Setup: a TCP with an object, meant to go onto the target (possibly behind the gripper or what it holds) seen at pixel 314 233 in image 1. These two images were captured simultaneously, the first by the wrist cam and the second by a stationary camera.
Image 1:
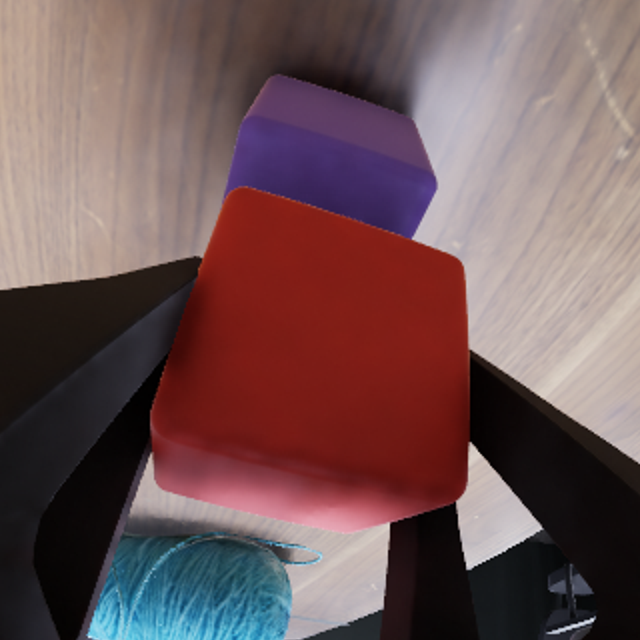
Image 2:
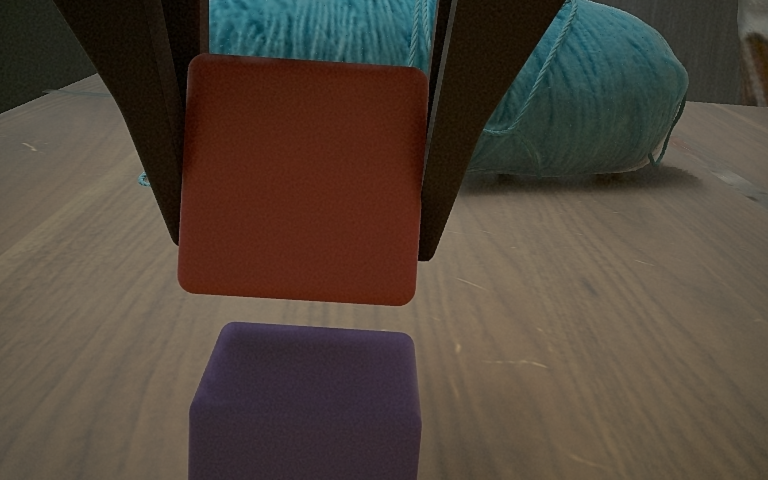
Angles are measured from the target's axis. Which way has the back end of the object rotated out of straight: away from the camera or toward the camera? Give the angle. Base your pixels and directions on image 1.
Away from the camera, 14°

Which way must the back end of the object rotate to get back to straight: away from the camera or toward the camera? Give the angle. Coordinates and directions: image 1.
Toward the camera, 14°

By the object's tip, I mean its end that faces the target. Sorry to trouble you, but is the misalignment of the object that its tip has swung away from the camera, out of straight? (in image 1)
No

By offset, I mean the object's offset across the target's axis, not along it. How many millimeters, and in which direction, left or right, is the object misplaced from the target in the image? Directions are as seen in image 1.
2 mm, right

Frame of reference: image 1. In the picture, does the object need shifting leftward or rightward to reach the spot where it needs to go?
It needs shifting leftward.

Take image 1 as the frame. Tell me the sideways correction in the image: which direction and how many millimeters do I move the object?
Left, 2 mm

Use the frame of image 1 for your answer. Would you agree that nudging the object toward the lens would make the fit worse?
No

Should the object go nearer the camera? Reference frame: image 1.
Yes

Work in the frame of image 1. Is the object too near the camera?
No

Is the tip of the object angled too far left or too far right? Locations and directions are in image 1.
Too far right
